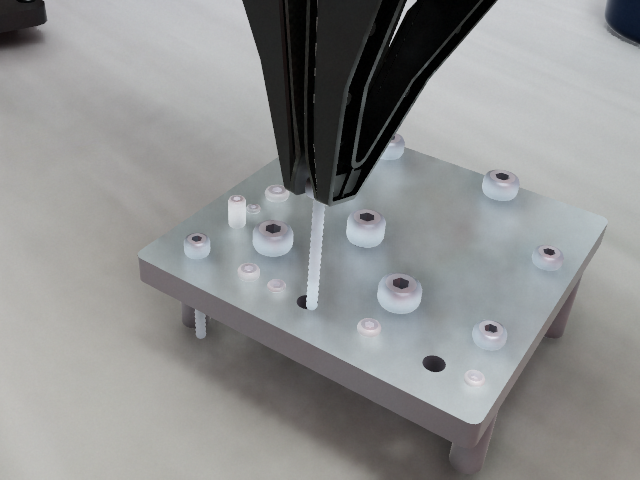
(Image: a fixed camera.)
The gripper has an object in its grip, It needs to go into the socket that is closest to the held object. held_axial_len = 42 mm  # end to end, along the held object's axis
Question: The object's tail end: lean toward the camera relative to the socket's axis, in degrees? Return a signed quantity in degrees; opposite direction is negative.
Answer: -1
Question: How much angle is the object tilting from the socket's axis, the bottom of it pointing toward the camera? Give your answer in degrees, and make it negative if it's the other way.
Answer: 1
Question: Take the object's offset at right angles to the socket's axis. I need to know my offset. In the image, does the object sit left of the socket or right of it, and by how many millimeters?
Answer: Right of it, 1.3 mm
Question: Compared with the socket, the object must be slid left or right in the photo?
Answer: Left
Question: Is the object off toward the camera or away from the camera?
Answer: toward the camera
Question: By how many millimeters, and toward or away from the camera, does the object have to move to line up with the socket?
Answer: 3.9 mm away from the camera.
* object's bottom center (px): (311, 307)
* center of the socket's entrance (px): (307, 302)
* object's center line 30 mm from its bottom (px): (318, 216)
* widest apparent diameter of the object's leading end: 12 px
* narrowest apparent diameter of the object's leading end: 8 px
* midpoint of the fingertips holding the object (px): (322, 184)
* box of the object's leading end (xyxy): [305, 303, 317, 310]
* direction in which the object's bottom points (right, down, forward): [-0.06, 0.82, 0.57]
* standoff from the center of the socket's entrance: 1.6 mm
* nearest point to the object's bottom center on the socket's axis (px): (307, 297)
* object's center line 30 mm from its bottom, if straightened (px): (317, 218)
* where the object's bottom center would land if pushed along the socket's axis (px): (311, 311)
